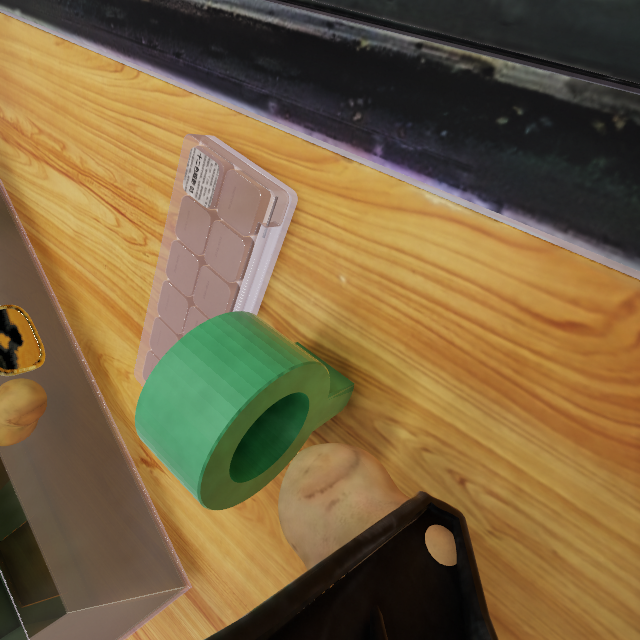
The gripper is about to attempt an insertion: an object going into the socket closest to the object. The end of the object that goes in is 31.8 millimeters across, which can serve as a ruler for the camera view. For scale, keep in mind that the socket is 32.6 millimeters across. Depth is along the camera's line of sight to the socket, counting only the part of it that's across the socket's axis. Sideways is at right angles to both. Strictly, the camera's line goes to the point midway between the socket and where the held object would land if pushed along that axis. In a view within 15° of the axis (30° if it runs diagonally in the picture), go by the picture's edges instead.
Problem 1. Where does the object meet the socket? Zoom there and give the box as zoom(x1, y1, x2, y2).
zoom(160, 330, 450, 620)
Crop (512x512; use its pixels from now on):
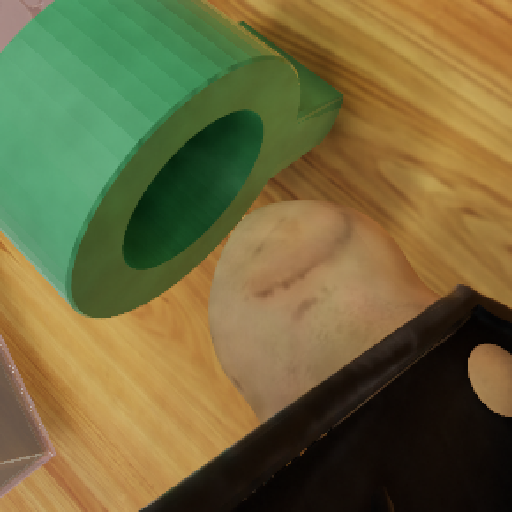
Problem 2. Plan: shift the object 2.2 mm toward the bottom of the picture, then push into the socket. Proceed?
Not yet. Swing the object's tail end 12 deg toward the top of the picture and 10 deg further from the camera, pivoting on its leading end. Then make that move, and slide it straight in.
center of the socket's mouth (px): (197,190)
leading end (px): (250,219)
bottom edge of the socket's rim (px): (131,268)
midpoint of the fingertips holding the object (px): (362,331)
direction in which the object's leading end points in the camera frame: [-0.54, -0.56, 0.63]
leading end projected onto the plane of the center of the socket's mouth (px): (205,179)
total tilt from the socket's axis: 15 deg
